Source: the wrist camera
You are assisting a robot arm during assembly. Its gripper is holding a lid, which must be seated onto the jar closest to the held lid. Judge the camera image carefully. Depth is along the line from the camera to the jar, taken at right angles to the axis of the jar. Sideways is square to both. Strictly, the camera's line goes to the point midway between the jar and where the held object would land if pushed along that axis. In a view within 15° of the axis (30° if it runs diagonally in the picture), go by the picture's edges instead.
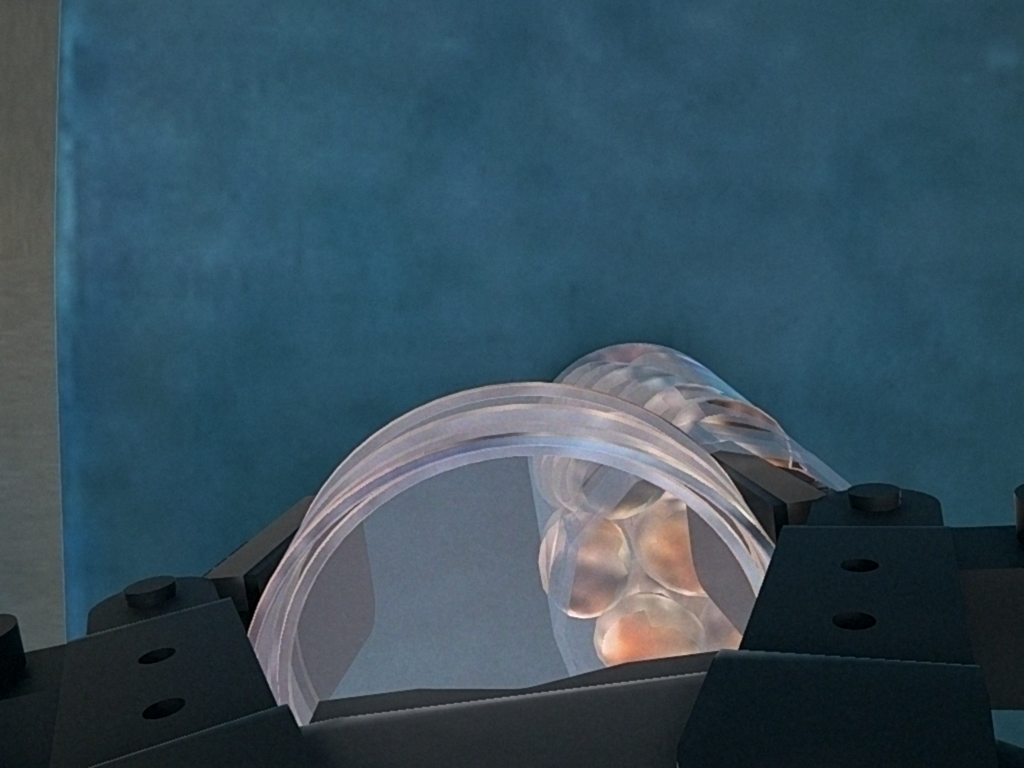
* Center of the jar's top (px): (732, 615)
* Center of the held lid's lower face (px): (528, 615)
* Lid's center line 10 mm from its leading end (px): (533, 663)
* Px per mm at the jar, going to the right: 7.3
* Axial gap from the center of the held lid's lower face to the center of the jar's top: 17.9 mm
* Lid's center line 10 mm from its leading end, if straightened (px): (532, 654)
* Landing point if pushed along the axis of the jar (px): (522, 562)

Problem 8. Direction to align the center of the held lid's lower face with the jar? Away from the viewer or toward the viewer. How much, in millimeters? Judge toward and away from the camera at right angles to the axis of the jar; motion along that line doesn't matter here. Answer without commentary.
Away, 18.3 mm

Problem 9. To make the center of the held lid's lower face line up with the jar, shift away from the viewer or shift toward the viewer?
Away

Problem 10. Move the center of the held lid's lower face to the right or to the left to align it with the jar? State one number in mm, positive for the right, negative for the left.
+23.4

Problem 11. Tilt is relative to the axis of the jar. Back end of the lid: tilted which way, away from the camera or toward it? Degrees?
Away from the camera, 5.8°

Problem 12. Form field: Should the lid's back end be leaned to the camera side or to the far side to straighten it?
The back end should be leaned 5.8° to the camera side.
